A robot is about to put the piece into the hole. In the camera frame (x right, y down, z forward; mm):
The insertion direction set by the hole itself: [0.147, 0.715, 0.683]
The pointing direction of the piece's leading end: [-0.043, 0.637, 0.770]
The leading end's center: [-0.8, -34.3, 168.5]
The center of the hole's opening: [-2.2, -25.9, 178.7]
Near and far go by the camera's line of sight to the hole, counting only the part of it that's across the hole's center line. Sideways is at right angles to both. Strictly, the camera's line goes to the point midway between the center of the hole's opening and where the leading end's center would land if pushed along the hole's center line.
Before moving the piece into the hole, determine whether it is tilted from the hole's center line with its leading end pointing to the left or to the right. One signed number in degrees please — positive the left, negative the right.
10

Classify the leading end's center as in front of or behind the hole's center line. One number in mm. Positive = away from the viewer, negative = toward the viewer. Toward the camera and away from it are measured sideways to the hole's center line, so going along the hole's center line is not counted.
-2

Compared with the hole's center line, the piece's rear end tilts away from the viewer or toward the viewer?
Toward

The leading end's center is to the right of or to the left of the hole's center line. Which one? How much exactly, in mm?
Right, 3 mm
